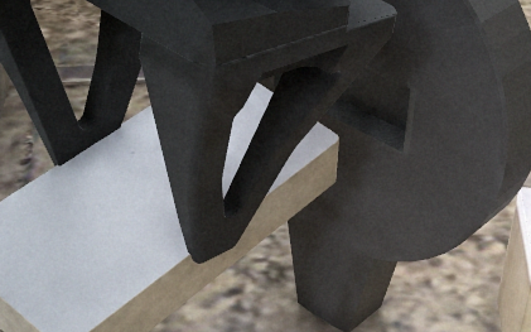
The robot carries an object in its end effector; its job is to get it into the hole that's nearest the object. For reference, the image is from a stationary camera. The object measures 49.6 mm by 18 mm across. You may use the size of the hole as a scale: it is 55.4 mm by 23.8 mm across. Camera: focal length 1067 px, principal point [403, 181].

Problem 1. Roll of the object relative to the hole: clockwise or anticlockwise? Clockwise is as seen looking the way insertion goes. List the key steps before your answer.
Across its leading end, its midline runs from [223, 80] to [340, 158]
Matched to the hole, that would run from [224, 87] to [340, 151]
So it's rolled about 7° clockwise
Answer: Clockwise
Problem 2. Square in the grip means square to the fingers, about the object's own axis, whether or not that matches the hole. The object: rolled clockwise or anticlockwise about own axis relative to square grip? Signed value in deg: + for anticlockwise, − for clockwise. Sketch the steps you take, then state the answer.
Across its leading end, its midline runs from [223, 80] to [340, 158]
Square in the fingers, that would run from [224, 85] to [340, 153]
So it's rolled about 5° clockwise
Answer: -5
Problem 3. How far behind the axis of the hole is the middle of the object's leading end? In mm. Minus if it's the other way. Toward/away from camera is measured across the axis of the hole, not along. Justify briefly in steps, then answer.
Leading end at [280, 118], hole at [338, 87]
Gap along the axis ≈ 26.1 mm
Pushed straight in, it lands at [334, 87]
Its miss has a component of 3.2 px away from the viewer
Scale that way ≈ 2.09 px/mm
Offset = 3.2 / 2.09 = 1.5 mm
Answer: 1.5
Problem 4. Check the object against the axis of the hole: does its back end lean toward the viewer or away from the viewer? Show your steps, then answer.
Leading end at [280, 118]
50 mm back along its center line: [157, 206]
If it were straight, that would be at [158, 187]
The difference has a component of 11.4 px away from the viewer
At about 1.92 px/mm, that's 11.4 / 1.92 = 5.9 mm
Its back end leans asin(5.9 / 50) = 7° that way, so its leading end points toward the viewer
Answer: Away
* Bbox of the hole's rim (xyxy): [273, 24, 410, 152]
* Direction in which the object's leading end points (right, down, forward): [0.62, -0.53, 0.58]
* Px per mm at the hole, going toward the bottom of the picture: 3.1
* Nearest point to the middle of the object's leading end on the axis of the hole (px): [284, 118]
